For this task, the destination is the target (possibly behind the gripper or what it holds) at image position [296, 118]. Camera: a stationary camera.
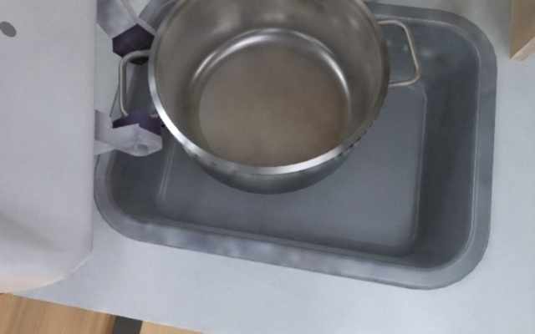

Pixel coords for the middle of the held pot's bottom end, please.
(270, 109)
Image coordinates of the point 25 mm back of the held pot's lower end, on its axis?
(269, 89)
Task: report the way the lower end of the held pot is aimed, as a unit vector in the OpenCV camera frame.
[0.02, 0.31, 0.95]
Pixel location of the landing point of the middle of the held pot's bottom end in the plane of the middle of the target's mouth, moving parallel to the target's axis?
(270, 112)
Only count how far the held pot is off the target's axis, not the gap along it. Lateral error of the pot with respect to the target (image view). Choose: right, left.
Left
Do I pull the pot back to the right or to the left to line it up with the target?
right
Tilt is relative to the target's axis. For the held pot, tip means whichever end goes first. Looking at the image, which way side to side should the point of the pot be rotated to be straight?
Right
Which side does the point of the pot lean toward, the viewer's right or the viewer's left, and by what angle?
The viewer's left, 2°
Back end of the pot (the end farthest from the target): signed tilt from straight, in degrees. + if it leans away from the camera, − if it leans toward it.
5°
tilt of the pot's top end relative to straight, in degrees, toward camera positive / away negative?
-5°
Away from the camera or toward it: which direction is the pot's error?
Away from the camera.
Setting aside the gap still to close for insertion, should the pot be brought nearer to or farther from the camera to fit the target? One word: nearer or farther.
nearer
